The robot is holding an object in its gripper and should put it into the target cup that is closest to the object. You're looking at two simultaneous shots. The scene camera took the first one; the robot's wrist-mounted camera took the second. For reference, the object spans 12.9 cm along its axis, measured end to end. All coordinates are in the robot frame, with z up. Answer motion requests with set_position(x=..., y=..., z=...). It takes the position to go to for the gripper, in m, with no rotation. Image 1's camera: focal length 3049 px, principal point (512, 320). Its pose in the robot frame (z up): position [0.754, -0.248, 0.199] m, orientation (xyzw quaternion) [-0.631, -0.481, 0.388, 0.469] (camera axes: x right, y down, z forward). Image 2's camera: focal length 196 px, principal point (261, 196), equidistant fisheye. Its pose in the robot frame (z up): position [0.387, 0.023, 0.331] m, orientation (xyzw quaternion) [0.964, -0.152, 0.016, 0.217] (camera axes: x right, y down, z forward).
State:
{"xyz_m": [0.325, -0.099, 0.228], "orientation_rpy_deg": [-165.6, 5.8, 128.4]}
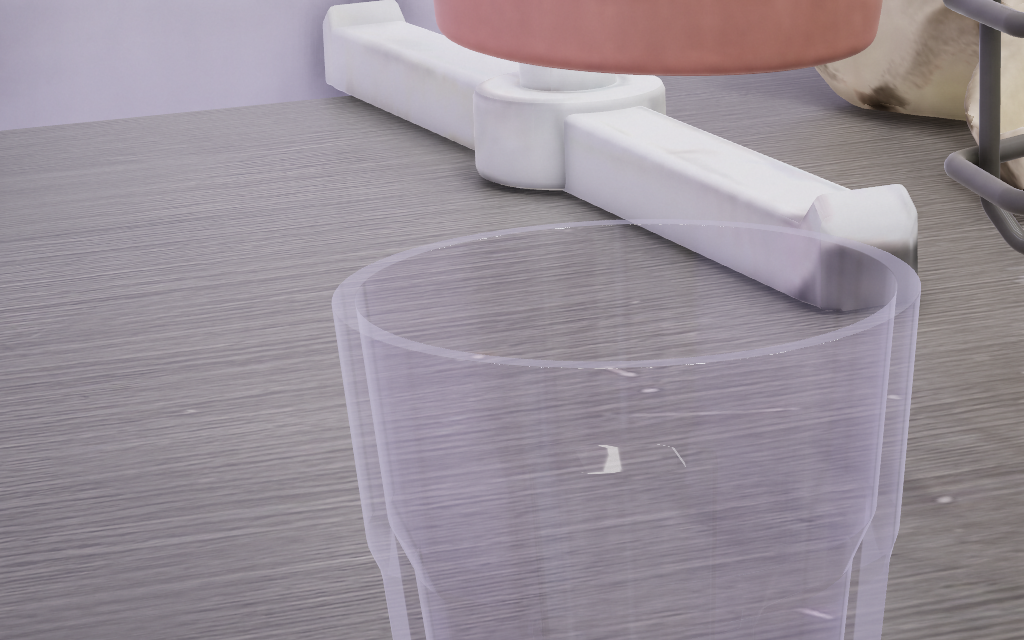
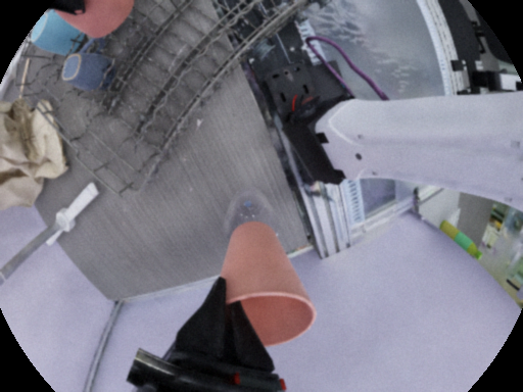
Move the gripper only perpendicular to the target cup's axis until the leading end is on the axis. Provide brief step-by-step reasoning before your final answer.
Now at [0.325, -0.099, 0.228]
Move by [-0.002, -0.005, 0.000]
x: 0.325 - 0.002 = 0.323
y: -0.099 - 0.005 = -0.104
z: 0.228 + 0.000 = 0.228
=> set_position(x=0.323, y=-0.104, z=0.228)
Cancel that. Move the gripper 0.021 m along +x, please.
set_position(x=0.346, y=-0.099, z=0.228)
